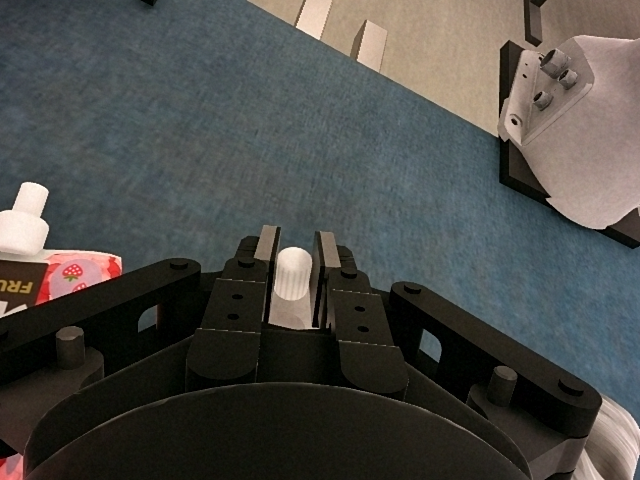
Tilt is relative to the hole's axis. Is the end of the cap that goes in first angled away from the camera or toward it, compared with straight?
away
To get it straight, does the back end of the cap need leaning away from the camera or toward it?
Away from the camera
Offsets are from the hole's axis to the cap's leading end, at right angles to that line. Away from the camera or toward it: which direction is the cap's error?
Away from the camera.
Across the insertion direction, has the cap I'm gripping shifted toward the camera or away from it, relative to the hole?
It has shifted away from the camera.
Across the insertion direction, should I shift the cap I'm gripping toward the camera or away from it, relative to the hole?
I should shift it toward the camera.
